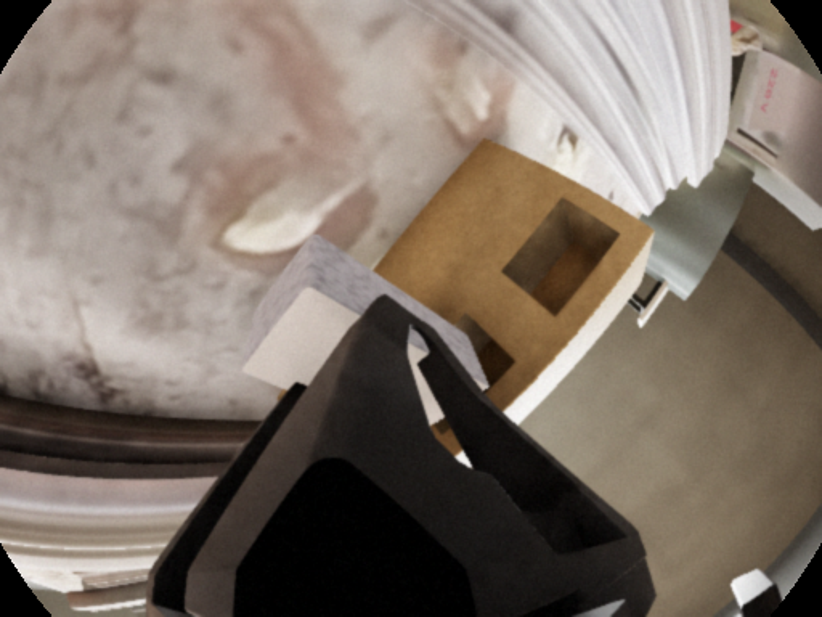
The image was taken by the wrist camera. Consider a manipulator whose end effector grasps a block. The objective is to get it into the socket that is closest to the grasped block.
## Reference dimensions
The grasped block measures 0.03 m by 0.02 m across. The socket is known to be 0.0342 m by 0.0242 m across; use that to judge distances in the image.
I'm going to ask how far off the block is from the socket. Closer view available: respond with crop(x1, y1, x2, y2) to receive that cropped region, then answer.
crop(230, 230, 580, 580)
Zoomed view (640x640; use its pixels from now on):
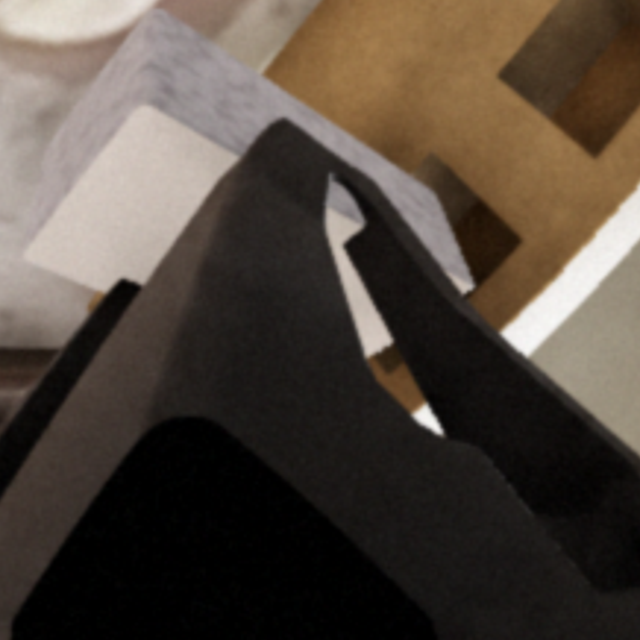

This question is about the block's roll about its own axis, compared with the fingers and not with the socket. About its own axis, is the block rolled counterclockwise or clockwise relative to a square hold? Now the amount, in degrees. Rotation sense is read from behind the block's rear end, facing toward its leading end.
Clockwise, 0.1 degrees

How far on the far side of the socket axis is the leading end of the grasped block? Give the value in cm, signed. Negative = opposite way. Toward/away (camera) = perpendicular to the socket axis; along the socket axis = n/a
0.09

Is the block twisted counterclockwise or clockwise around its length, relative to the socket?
Clockwise

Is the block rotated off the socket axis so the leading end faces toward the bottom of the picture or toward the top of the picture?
Down

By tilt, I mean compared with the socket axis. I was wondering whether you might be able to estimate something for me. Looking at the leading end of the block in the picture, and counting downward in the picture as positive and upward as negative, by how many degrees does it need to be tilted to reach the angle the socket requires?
-12.8°

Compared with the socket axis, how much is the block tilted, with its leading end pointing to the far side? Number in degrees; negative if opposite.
-16.4

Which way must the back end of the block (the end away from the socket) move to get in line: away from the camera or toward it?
Toward it

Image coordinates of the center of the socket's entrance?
(411, 263)

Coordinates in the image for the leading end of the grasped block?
(390, 286)

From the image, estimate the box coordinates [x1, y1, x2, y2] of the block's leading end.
[320, 194, 478, 376]

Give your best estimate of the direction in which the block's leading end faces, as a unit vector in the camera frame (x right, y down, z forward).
[0.70, 0.45, 0.56]

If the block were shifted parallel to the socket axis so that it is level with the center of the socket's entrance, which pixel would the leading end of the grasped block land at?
(403, 288)

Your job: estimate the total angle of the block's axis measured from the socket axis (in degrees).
20.7 degrees

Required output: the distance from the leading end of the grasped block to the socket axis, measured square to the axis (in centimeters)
0.46 cm
